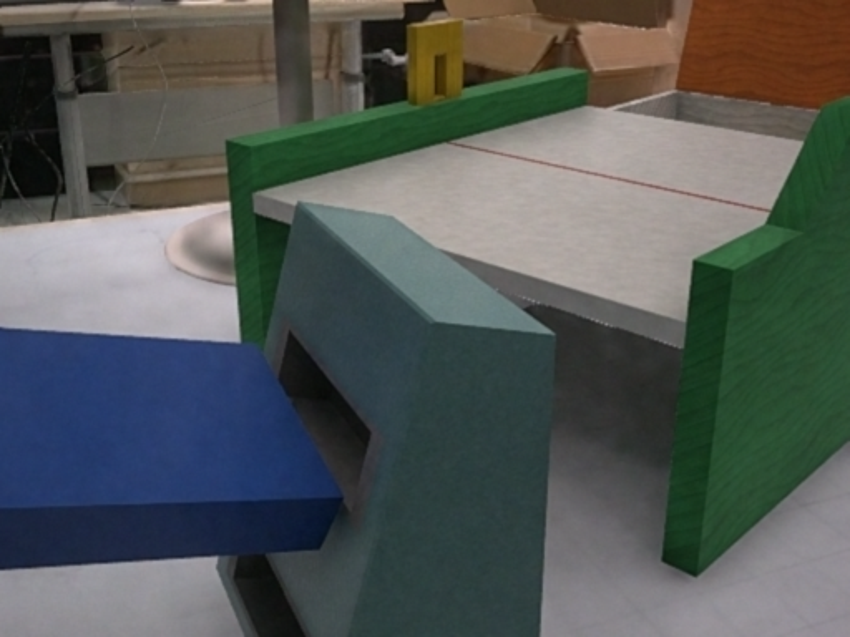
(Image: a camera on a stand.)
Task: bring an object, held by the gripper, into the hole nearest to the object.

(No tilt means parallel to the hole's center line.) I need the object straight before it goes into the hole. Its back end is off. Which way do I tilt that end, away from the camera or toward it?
Away from the camera.

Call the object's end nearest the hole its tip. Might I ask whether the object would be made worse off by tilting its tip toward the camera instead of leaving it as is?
No

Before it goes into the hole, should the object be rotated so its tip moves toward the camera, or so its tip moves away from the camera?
It should be rotated so its tip moves toward the camera.

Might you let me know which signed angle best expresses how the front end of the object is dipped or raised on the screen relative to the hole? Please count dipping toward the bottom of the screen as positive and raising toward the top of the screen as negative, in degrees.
-2.0°

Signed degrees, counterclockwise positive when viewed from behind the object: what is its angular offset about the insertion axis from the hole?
-13.2

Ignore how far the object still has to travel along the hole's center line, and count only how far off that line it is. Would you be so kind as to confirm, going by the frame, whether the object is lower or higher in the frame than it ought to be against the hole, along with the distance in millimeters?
Lower, 6 mm

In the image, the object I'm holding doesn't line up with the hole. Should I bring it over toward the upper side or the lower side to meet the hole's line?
upper

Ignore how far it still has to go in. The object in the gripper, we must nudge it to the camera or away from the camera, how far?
To the camera, 2 mm.
